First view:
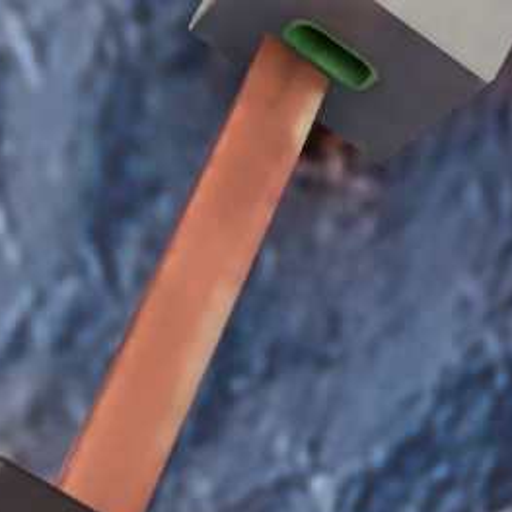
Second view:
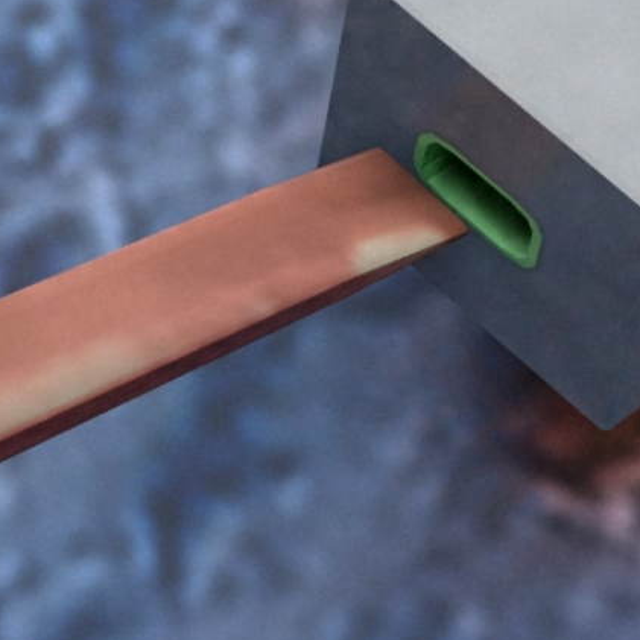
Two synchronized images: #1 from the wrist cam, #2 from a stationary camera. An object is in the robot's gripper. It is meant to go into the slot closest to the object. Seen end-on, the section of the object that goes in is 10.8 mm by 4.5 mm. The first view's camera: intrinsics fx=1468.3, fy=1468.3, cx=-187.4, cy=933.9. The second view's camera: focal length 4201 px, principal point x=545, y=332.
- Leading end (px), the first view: x=298, y=57
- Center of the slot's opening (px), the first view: x=329, y=55
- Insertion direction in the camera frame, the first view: [0.47, -0.88, -0.03]
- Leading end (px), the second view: x=422, y=190
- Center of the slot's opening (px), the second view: x=476, y=199
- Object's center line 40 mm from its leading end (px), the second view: x=55, y=352
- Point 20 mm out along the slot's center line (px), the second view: x=291, y=323
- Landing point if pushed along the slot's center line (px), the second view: x=444, y=176
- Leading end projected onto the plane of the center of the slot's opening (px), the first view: x=306, y=41

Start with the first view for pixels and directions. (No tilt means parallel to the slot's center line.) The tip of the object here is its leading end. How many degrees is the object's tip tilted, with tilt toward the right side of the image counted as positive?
-3°

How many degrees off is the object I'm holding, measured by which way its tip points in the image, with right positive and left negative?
-3°

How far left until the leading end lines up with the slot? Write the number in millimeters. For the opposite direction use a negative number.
-3.5

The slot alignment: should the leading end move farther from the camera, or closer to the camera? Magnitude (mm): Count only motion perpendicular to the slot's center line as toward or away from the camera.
Farther, 0.3 mm

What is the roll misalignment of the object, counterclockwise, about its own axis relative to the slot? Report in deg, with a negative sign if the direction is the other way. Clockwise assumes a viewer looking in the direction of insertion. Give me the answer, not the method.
-2

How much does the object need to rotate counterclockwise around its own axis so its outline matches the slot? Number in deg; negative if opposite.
2

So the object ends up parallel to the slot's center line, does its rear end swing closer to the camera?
No

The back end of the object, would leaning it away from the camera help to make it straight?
Yes

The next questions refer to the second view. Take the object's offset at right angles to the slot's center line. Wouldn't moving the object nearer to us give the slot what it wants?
Yes

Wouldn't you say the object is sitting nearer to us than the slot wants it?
No

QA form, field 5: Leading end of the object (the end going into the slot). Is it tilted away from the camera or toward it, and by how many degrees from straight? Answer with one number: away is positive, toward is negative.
13°

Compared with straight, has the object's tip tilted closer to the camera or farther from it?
Farther from the camera.
